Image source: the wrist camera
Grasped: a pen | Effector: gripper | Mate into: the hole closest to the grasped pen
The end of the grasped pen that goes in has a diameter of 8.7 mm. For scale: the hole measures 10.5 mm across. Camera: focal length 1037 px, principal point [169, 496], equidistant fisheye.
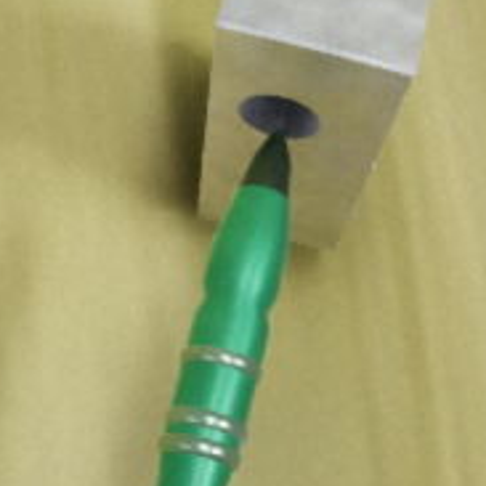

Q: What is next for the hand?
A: Shift the pen 3.8 mm further from the camera. Then slide it straight in.
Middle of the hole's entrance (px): [279, 117]
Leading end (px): [278, 133]
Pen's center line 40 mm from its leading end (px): [199, 452]
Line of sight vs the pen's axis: 61°
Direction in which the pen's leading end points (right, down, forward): [0.24, -0.96, 0.14]
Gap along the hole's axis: 4.3 mm
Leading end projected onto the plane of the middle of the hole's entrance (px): [286, 103]
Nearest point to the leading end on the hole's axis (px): [271, 147]
